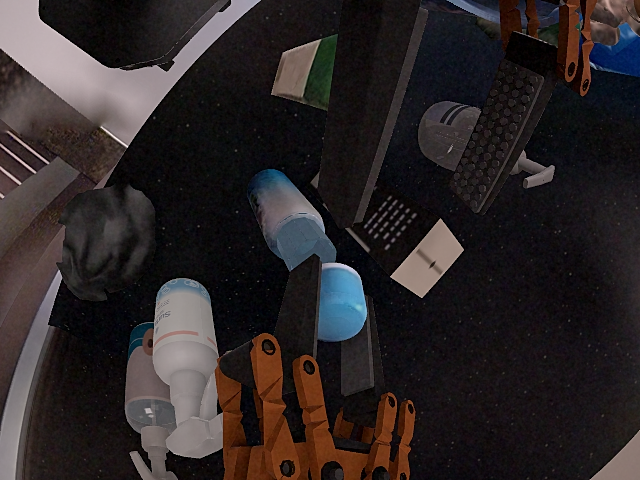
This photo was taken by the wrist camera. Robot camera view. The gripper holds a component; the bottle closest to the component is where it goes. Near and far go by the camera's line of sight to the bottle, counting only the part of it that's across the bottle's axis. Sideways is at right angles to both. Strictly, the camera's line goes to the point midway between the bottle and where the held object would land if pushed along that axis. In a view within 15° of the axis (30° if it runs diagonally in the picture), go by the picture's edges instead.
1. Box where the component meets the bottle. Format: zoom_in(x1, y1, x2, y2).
zoom_in(270, 220, 400, 350)
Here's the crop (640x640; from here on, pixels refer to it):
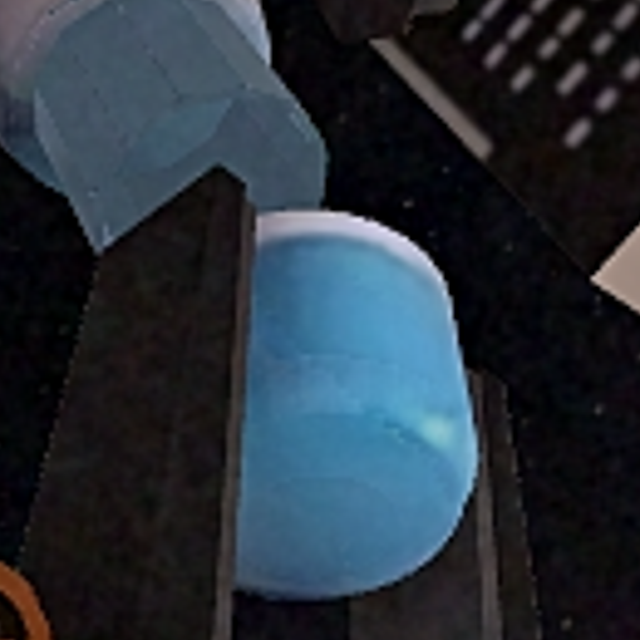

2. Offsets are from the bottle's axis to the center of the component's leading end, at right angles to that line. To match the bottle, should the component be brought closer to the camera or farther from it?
Closer

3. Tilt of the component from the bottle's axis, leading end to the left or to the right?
Right

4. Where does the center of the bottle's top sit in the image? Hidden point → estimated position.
(212, 199)

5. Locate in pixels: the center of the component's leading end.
(299, 330)

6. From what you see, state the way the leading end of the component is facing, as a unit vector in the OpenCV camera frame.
[-0.02, -0.55, 0.83]

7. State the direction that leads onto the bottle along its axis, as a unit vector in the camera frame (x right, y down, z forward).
[-0.37, -0.50, 0.79]

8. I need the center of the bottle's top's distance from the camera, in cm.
18.0 cm

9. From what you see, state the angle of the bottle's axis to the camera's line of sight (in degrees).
40.9

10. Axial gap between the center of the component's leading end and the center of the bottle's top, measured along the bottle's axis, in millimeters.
15.3 mm

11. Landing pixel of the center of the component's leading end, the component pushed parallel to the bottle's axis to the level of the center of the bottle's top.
(254, 259)
